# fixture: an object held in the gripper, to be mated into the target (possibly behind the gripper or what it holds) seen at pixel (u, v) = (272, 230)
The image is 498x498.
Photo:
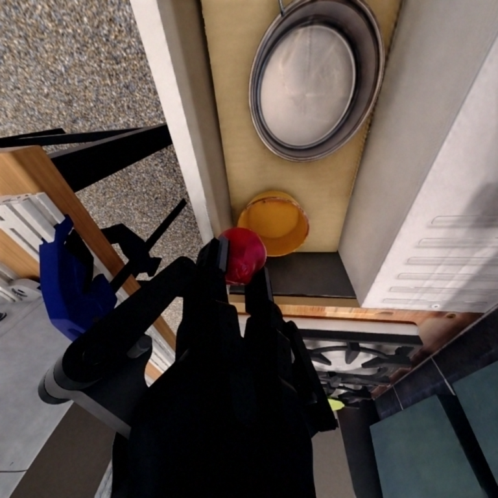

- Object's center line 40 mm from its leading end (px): [232, 278]
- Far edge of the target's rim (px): [268, 255]
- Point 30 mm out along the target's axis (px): [272, 246]
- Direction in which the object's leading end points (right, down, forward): [0.11, -0.57, 0.82]
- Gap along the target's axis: 5.2 cm
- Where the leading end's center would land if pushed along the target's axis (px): [246, 217]

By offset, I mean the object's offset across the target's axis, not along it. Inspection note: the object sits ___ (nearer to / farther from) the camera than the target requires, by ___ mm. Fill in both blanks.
Nearer to, 13 mm

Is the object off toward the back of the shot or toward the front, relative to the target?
Toward the front

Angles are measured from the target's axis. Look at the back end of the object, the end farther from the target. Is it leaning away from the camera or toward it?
Toward it
